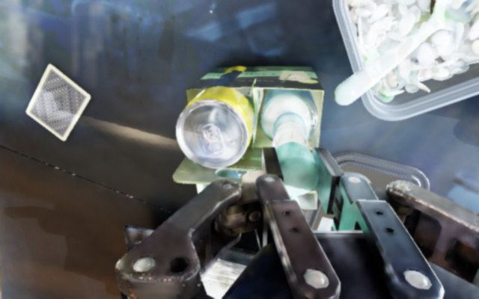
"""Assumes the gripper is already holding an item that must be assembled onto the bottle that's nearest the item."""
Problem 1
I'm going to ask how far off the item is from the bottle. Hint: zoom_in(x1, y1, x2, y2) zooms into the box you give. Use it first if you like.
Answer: zoom_in(240, 100, 340, 200)
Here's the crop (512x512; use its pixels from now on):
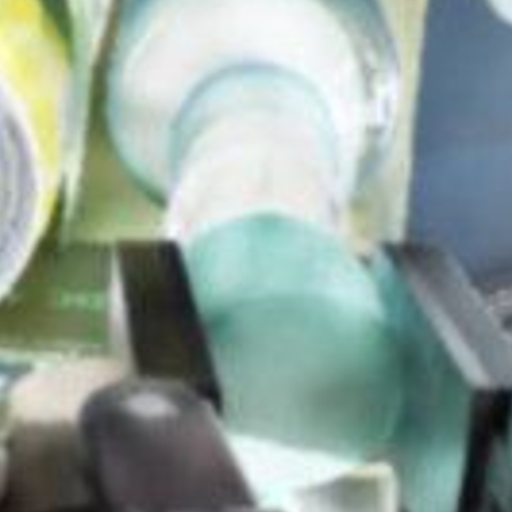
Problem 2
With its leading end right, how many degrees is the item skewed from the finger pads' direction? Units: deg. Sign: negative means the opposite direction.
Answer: 0.5
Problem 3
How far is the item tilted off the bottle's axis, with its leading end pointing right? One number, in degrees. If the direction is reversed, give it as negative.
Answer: -8.1
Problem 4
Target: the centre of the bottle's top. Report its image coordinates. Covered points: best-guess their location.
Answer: (258, 272)
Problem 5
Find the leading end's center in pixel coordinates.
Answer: (259, 307)
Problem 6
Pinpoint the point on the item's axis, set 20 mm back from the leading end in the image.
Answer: (289, 391)
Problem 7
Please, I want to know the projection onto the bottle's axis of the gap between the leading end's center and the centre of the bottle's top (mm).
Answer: 10.6 mm
